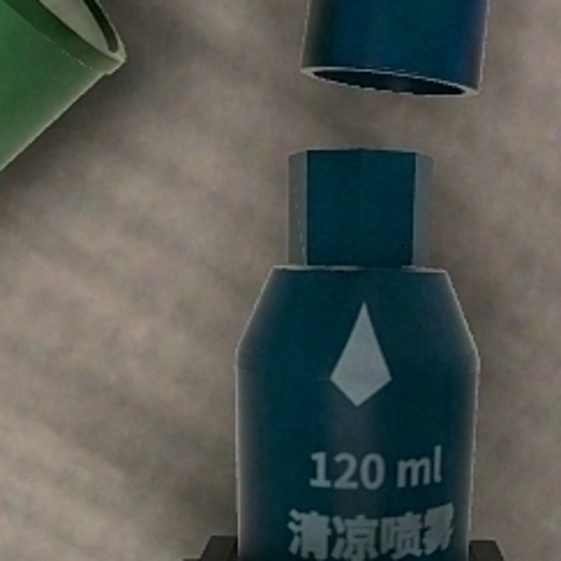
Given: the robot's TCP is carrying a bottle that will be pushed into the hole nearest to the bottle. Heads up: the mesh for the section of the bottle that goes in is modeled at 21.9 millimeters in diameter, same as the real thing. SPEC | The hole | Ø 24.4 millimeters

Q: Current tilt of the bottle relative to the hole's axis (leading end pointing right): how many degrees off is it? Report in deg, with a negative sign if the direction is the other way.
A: -5.7

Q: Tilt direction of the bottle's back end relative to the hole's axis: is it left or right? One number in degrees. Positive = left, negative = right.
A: -5.7

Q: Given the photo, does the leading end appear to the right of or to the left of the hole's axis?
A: Left

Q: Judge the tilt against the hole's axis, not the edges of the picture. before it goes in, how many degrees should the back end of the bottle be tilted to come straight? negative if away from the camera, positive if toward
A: -5.1°

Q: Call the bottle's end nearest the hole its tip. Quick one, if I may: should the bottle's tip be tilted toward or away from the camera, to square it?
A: Toward

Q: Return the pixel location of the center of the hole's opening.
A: (389, 83)

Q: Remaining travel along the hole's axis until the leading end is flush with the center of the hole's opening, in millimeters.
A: 12 mm

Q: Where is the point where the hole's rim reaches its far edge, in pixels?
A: (387, 90)

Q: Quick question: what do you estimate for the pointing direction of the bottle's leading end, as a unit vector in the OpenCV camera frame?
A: [0.02, -0.97, -0.24]

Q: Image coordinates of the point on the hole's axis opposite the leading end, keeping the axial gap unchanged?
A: (379, 159)

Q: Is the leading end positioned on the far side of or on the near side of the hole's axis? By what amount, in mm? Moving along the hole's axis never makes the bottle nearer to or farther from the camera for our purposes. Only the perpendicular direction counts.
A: Unclear from this view: somewhere between 14 mm to the near side and 1 mm to the far side. I'd look again from closer, or from another side.

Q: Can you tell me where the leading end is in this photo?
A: (361, 157)
